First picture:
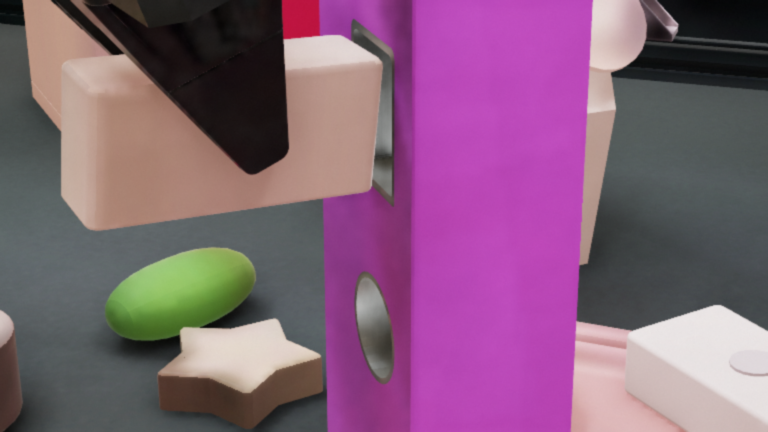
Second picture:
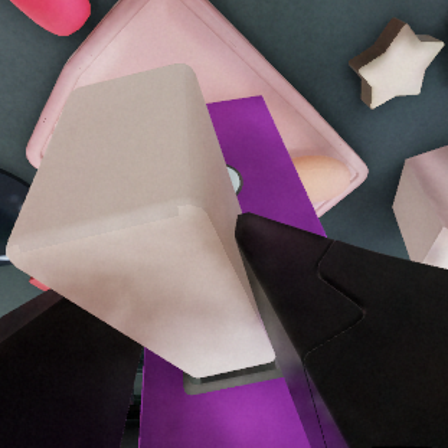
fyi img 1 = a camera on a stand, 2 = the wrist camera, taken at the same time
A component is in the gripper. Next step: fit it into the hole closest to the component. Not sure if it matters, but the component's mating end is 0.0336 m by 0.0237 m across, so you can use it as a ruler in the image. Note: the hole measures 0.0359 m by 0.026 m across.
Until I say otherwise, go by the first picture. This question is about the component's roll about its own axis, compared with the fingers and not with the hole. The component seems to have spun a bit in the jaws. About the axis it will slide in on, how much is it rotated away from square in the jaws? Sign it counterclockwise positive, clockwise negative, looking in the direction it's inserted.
-3°
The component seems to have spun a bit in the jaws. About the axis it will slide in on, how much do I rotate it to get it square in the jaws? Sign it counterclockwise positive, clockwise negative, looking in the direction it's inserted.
3°
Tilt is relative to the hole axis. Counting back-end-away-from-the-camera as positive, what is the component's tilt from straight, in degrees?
-10 degrees
